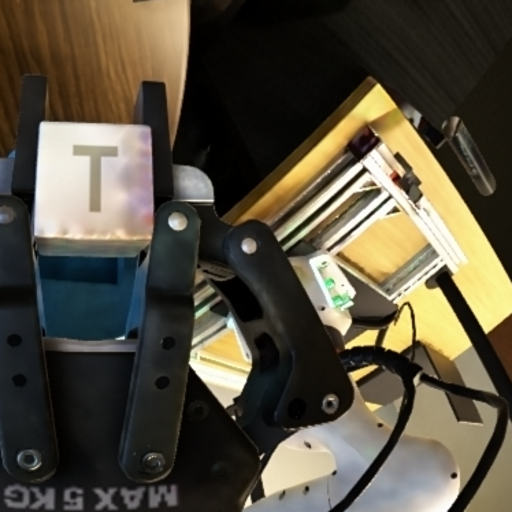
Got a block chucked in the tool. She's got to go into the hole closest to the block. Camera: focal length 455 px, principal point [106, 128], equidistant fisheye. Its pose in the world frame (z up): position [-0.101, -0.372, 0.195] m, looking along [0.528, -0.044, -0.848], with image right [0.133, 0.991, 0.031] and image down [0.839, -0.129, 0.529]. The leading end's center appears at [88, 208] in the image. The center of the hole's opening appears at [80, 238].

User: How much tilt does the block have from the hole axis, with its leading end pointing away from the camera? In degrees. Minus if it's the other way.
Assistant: 10

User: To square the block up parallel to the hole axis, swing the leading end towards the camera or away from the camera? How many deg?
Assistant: Towards, 10 deg

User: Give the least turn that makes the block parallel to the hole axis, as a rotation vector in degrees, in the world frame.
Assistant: [-4, -9, -2]

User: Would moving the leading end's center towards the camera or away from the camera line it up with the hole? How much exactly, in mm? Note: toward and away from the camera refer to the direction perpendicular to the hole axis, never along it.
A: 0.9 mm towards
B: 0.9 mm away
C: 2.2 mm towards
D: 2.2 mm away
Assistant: C

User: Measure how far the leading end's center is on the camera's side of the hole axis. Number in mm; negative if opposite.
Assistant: -2.2

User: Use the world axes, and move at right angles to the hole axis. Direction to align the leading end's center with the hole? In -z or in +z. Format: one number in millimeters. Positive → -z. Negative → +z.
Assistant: -2.0

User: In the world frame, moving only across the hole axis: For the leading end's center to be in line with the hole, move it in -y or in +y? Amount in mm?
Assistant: -y, 0.6 mm

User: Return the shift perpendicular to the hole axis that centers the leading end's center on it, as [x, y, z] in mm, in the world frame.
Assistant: [0.7, -0.6, 2.0]
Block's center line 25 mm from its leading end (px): [92, 184]
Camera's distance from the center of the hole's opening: 16.0 cm
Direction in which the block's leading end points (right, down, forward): [-0.08, 0.41, 0.91]
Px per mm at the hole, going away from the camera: 2.7
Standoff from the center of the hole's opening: 21.2 mm
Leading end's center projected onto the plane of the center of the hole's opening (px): [82, 232]
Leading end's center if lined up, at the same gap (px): [86, 214]
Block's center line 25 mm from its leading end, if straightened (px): [98, 169]
